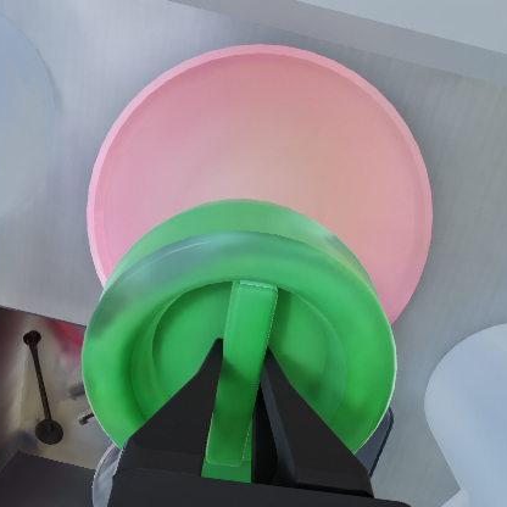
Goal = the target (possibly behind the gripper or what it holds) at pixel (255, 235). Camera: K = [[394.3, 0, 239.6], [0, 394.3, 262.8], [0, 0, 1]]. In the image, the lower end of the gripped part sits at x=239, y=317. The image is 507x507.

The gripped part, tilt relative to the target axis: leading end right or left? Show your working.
Leading end at x=239, y=317
50 mm back along its center line: x=238, y=378
If it were straight, that would be at x=232, y=369
The difference has a component of 7.3 px right
At about 2.51 px/mm, that's 7.3 / 2.51 = 2.9 mm
Its tail end leans asin(2.9 / 50) = 3° that way, so its leading end points left
Final answer: left

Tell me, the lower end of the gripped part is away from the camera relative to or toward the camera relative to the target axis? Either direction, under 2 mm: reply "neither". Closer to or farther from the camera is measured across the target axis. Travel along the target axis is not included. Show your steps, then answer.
Leading end at x=239, y=317, target at x=255, y=235
Gap along the axis ≈ 33.6 mm
Pushed straight in, it lands at x=242, y=294
Its miss has a component of 60.3 px away from the camera
Scale that way ≈ 1.63 px/mm
Offset = 60.3 / 1.63 = 37.0 mm
Final answer: away

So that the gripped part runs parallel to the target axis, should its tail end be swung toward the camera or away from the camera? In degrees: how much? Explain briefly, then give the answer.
Leading end at x=239, y=317
50 mm back along its center line: x=238, y=378
If it were straight, that would be at x=232, y=369
The difference has a component of 8.2 px away from the camera
At about 2.21 px/mm, that's 8.2 / 2.21 = 3.7 mm
Its tail end leans asin(3.7 / 50) = 4° that way, so its leading end points toward the camera
Final answer: toward, 4°
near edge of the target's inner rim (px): x=277, y=54
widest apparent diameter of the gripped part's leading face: 241 px
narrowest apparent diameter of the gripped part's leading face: 214 px
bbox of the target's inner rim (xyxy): [94, 54, 424, 378]
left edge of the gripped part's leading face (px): x=118, y=305
